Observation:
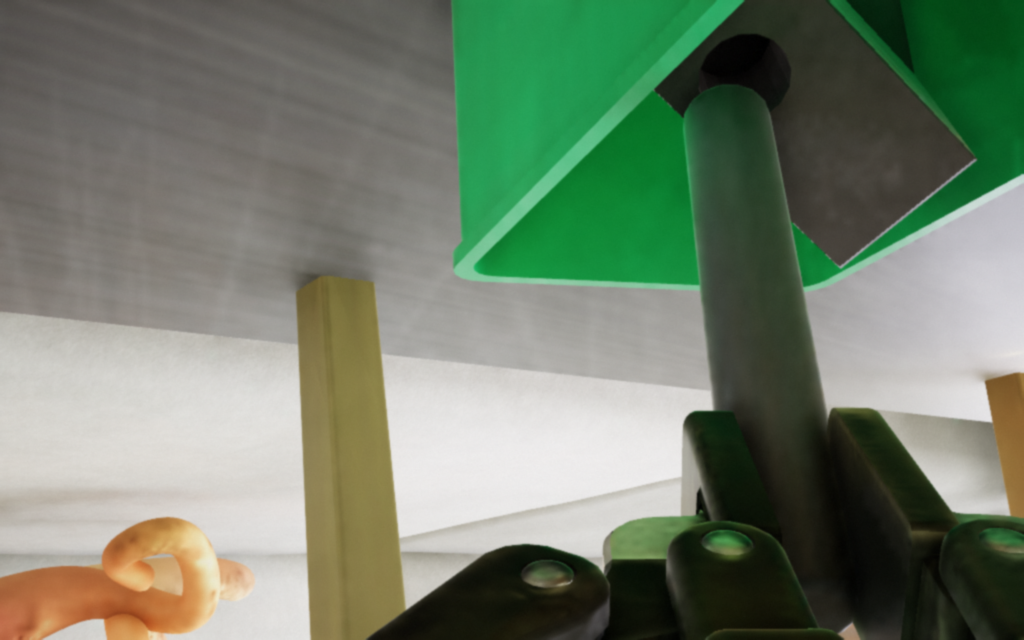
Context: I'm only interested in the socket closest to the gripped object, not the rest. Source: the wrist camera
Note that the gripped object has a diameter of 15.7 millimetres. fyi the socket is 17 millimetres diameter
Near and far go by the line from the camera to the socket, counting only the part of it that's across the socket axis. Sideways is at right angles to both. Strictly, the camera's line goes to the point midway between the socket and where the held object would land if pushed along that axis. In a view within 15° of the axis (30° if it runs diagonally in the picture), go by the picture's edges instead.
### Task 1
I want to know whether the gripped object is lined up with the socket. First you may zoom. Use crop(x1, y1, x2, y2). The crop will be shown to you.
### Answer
crop(530, 0, 950, 420)
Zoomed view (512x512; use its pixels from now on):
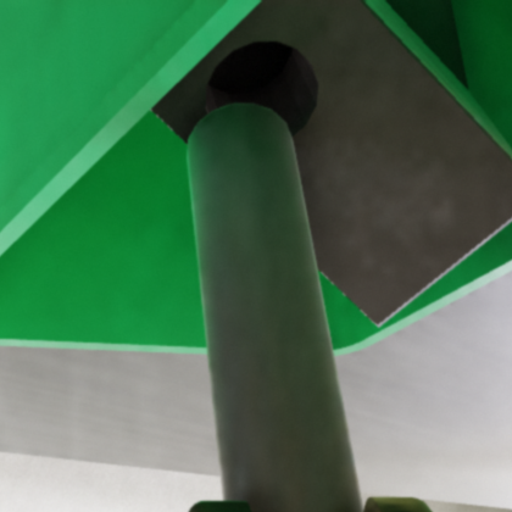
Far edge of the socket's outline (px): (279, 144)
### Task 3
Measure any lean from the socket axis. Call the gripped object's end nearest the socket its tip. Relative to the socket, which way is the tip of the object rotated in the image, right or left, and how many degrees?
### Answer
Right, 6 degrees
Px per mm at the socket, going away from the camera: 6.1
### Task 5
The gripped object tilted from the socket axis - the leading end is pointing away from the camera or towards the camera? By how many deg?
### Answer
13° towards
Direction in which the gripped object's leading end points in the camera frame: [0.04, -0.71, 0.70]
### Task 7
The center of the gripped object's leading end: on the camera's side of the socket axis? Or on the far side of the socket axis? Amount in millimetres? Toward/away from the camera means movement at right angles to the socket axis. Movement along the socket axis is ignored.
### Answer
3.2 mm to the far side
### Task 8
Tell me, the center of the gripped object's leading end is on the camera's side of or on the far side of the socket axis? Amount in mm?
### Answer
3.2 mm to the far side
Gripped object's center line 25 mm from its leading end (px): (253, 247)
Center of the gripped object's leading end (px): (238, 141)
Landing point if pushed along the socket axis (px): (233, 127)
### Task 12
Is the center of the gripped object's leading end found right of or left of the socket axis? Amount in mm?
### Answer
5.6 mm left
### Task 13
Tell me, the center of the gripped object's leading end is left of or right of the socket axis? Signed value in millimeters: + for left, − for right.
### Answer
5.6
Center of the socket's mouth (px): (261, 95)
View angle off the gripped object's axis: 36°
